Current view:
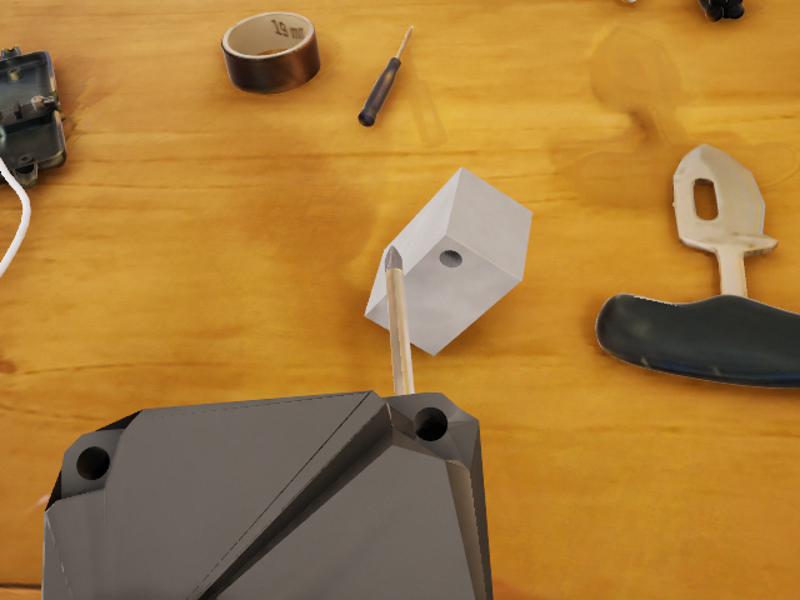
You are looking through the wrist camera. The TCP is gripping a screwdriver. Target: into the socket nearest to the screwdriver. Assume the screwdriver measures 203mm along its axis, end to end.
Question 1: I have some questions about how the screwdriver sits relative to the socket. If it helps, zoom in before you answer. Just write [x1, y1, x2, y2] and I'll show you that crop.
[280, 150, 490, 360]
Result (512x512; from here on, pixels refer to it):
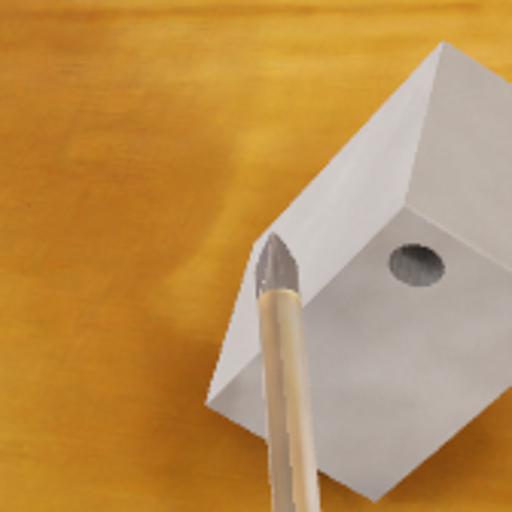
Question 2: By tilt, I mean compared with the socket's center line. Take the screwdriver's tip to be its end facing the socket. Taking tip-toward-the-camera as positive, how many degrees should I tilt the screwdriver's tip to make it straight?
-5 degrees
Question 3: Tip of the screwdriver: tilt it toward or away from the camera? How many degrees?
Away, 5°
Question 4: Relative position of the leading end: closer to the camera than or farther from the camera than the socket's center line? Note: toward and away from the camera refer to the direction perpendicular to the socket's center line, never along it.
closer
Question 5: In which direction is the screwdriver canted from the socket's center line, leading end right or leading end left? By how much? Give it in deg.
left, 16°
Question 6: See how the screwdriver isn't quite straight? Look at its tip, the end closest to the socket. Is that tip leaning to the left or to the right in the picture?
Left
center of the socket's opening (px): [416, 266]
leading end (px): [273, 233]
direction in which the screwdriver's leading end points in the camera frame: [-0.07, -0.80, 0.59]
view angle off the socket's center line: 44°
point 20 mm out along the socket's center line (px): [387, 389]
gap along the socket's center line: 0.0033 m
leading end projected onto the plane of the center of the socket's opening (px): [278, 214]
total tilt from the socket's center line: 17°
